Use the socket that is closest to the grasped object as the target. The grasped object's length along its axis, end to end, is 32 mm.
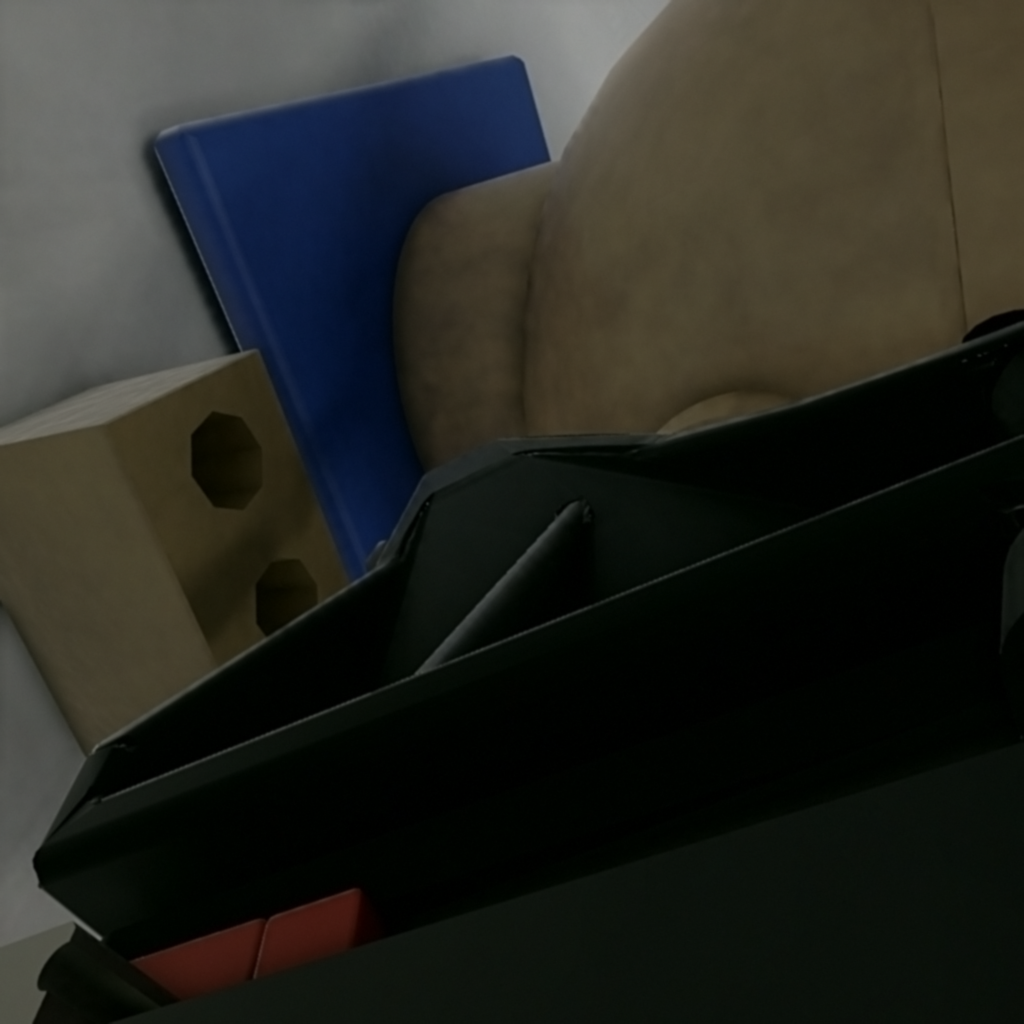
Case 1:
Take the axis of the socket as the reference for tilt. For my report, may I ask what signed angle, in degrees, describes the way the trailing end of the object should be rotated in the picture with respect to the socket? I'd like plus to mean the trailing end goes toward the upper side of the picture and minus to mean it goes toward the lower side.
-10°
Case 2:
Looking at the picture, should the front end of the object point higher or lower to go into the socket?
higher
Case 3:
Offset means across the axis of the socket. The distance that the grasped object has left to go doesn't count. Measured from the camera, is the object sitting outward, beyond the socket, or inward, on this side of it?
Outward
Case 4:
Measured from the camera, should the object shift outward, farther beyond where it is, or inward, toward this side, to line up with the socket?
Inward
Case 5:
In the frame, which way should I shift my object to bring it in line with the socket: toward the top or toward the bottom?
bottom
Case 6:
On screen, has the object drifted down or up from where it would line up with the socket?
Up
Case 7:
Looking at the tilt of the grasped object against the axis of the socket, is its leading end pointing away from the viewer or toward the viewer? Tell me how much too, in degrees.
2° away
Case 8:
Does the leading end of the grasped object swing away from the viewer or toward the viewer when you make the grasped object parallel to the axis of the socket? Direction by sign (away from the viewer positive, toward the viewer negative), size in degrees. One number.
-2
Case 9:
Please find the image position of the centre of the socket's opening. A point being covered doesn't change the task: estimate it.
(288, 603)
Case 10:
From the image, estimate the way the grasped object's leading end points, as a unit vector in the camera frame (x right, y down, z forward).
[-0.83, 0.27, 0.48]
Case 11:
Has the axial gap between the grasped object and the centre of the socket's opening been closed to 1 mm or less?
no
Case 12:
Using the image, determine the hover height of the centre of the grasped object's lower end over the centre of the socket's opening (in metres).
0.0119
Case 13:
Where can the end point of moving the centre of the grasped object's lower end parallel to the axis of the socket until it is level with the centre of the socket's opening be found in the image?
(305, 573)
